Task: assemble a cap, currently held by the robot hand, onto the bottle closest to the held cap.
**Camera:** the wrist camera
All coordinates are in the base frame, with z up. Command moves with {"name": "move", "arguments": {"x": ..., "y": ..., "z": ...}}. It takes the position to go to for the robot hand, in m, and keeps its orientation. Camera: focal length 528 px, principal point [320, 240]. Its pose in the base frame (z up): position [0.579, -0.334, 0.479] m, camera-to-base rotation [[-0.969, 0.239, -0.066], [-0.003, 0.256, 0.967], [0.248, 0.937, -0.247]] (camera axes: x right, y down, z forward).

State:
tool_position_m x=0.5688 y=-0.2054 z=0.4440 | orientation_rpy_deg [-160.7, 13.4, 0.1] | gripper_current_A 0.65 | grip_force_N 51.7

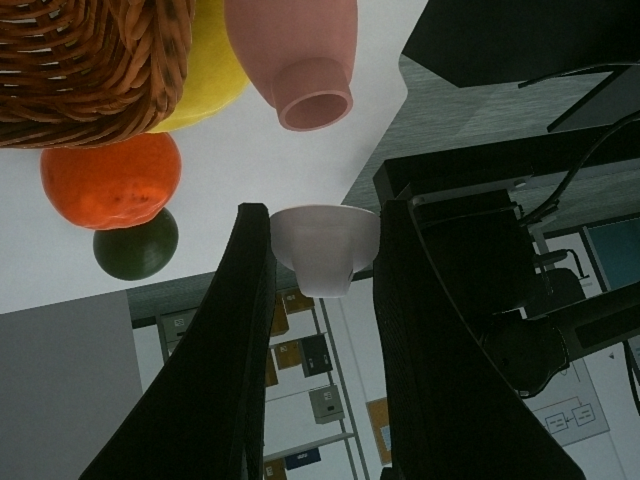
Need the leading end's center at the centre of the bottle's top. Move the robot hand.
{"name": "move", "arguments": {"x": 0.5649, "y": -0.2137, "z": 0.4191}}
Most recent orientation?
[-160.7, 13.4, 0.1]
